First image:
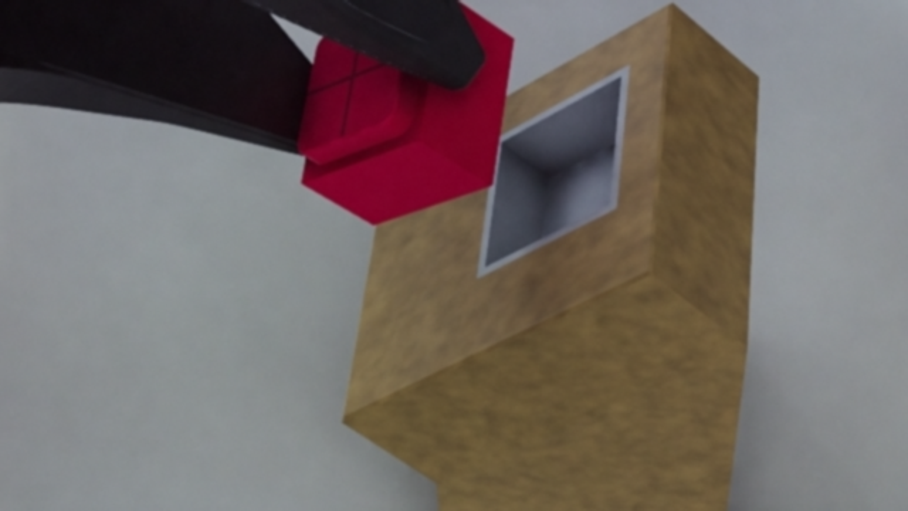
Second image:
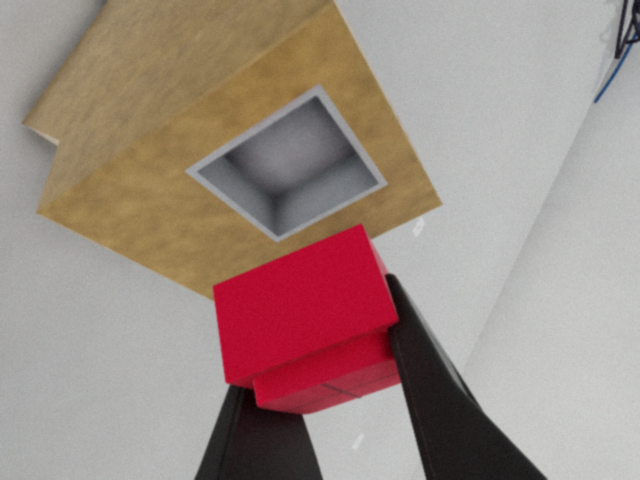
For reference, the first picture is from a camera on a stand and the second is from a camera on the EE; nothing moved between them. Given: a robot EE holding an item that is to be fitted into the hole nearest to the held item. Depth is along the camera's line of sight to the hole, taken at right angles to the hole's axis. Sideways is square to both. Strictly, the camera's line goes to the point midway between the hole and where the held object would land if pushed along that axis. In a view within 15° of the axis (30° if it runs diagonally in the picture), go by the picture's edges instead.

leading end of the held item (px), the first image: (443, 133)
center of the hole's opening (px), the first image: (553, 171)
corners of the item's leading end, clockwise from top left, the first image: (398, 83), (515, 38), (493, 186), (373, 226)
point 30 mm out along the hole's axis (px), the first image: (446, 89)
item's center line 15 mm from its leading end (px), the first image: (387, 97)
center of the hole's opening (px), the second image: (294, 178)
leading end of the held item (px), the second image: (313, 282)
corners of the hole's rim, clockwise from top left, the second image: (196, 171), (316, 94), (379, 183), (278, 237)
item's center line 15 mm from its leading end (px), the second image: (331, 347)
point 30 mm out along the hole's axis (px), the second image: (314, 279)
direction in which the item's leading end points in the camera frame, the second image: [-0.25, -0.82, 0.51]
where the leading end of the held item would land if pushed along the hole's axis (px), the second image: (296, 198)
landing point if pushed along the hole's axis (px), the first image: (537, 203)
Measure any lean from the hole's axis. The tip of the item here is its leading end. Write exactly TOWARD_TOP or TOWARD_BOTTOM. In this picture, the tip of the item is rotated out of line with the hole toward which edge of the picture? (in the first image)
TOWARD_TOP
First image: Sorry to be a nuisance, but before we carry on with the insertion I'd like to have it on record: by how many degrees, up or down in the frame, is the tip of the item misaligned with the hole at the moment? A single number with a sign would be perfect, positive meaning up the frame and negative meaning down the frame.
+4°
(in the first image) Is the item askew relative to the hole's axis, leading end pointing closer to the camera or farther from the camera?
farther
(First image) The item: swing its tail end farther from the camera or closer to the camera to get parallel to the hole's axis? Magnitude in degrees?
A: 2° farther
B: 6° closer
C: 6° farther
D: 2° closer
C
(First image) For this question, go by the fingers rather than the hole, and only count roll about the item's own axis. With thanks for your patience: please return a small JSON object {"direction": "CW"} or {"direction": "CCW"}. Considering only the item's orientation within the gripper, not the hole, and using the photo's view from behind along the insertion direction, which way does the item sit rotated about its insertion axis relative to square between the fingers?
{"direction": "CW"}
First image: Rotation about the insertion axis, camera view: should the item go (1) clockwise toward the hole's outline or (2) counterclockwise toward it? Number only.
2
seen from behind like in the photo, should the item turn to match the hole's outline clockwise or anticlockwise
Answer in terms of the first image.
anticlockwise
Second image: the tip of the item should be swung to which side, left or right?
right
